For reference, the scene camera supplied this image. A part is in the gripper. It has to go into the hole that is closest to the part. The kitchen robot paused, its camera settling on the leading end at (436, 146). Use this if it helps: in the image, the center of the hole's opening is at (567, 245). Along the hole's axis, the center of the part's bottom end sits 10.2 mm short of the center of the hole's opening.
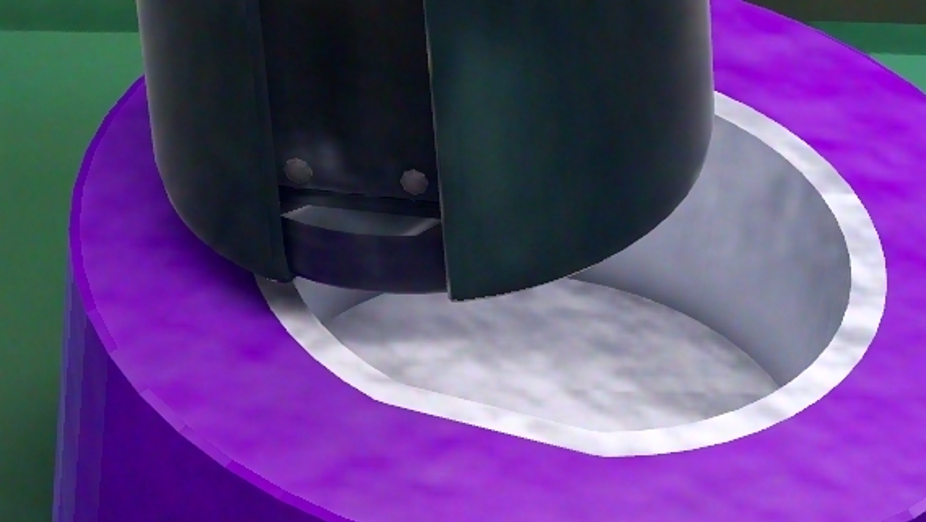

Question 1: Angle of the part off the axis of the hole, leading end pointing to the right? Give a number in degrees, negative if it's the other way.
9.3
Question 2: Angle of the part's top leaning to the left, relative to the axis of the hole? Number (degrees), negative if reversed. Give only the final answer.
9.3
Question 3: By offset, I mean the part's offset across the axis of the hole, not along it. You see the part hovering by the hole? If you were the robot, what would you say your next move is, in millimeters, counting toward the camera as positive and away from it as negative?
+5.1 mm
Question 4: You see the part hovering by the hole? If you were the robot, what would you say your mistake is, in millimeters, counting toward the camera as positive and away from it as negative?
-5.1 mm
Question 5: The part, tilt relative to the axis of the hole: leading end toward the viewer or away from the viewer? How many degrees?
1.4° toward
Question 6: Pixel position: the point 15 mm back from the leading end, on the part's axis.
(428, 56)
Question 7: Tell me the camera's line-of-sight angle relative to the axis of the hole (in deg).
52.2
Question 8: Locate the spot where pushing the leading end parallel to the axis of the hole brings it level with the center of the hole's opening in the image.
(429, 205)
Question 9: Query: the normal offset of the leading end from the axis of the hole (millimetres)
20.3
